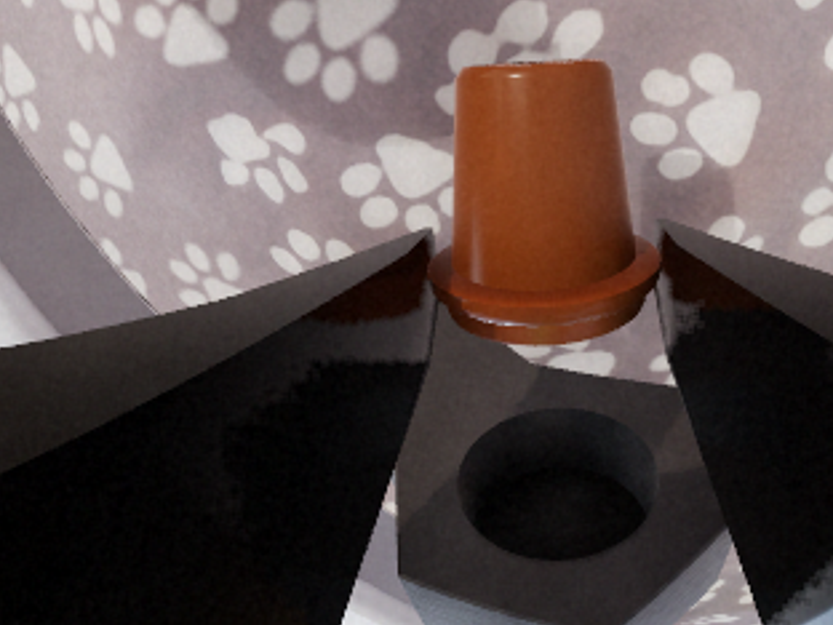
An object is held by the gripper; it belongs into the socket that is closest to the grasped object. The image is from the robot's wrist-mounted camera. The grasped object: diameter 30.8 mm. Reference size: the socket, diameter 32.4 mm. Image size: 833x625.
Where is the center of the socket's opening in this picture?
[557, 477]

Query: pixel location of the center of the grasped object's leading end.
[546, 303]

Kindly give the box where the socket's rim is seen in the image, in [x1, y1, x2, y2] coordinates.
[457, 407, 658, 560]

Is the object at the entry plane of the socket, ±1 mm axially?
No

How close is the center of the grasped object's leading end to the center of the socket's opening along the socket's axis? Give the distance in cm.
3.4 cm

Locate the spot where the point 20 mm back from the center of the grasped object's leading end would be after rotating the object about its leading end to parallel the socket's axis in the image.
[539, 172]

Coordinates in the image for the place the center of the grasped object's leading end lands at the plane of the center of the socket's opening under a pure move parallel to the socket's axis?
[554, 454]

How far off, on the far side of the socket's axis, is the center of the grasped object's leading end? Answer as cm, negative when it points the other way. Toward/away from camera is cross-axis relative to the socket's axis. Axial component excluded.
0.5

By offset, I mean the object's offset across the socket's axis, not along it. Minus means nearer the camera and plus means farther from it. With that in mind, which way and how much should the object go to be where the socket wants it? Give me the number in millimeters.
-5 mm

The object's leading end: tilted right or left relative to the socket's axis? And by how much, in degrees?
0°

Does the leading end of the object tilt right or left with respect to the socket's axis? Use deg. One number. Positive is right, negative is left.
0

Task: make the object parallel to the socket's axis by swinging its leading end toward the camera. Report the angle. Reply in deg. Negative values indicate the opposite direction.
-14

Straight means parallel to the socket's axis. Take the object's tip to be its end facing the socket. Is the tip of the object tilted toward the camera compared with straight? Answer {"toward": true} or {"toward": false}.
{"toward": true}
